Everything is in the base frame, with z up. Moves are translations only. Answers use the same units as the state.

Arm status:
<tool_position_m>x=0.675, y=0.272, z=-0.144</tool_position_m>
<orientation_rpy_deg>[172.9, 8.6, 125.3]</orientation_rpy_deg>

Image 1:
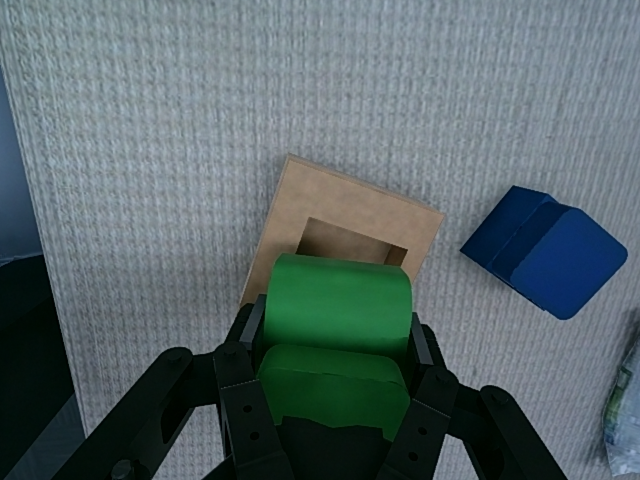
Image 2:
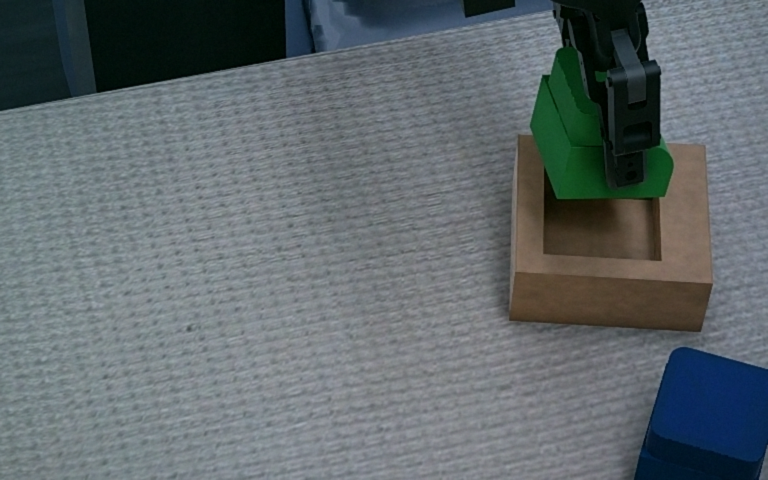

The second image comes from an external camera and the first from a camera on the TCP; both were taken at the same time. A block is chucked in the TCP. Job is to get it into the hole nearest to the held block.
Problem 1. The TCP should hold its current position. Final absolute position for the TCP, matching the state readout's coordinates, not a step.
x=0.675, y=0.272, z=-0.144
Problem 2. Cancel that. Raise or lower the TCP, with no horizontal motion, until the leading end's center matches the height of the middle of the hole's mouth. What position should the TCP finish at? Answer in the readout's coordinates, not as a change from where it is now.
x=0.675, y=0.272, z=-0.180
